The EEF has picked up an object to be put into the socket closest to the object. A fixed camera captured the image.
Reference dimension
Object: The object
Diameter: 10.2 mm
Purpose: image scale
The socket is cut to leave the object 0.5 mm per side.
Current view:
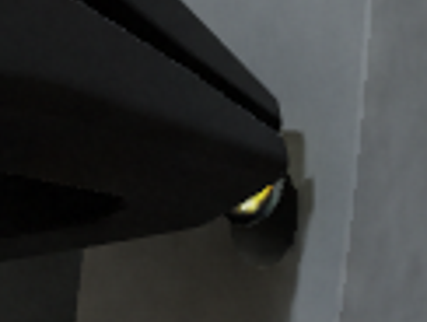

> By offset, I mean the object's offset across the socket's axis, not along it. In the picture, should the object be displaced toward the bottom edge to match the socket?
Yes
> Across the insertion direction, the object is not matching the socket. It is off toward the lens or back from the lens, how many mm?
Toward the lens, 1 mm.
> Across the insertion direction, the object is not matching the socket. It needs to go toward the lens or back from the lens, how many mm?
Back from the lens, 1 mm.
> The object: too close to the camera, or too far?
Too close
